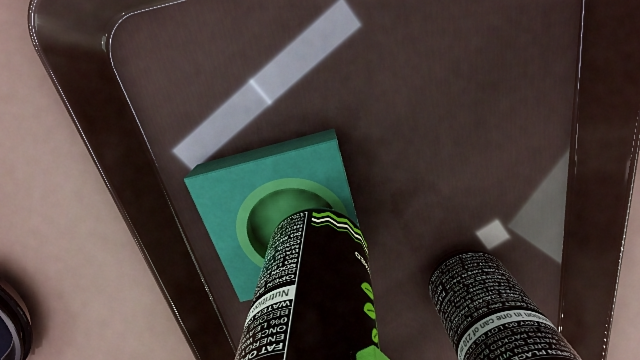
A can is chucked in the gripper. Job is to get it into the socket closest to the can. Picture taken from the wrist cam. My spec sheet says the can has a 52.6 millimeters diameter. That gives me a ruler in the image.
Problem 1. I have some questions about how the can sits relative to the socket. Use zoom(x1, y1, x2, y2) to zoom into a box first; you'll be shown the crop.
zoom(130, 90, 400, 360)
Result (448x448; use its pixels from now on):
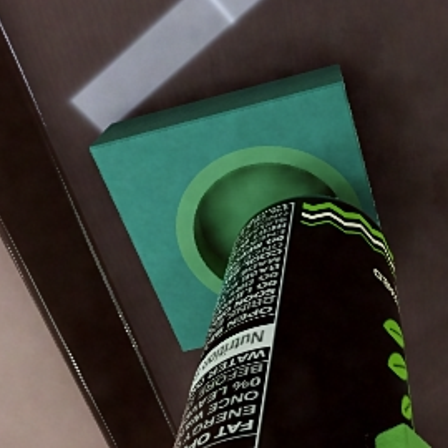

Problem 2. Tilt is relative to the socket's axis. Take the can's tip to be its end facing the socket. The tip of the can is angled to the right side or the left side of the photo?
It is angled to the right side.

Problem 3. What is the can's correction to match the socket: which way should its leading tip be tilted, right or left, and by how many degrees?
Left, 3 degrees

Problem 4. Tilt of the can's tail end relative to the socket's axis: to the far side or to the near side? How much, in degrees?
4° to the far side

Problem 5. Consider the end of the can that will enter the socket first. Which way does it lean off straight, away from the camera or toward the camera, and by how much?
Toward the camera, 4°

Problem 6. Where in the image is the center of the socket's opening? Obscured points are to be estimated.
[270, 233]

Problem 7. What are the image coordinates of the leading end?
[313, 247]

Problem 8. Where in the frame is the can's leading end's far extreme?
[310, 296]

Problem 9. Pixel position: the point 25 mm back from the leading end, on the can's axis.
[309, 297]

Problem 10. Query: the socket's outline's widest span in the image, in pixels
155

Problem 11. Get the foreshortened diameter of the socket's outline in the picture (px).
133

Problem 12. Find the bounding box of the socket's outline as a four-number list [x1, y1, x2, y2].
[193, 162, 348, 296]

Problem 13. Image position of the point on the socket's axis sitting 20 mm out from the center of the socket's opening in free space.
[267, 265]

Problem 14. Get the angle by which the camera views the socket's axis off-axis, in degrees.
32

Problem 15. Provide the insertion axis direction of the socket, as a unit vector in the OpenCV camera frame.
[-0.01, -0.39, 0.92]

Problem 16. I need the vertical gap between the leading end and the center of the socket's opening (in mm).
8.2

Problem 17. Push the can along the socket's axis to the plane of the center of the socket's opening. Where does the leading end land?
[313, 234]

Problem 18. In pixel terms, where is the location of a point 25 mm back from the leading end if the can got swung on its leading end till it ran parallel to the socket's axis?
[314, 292]

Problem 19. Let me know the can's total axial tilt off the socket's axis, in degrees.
5
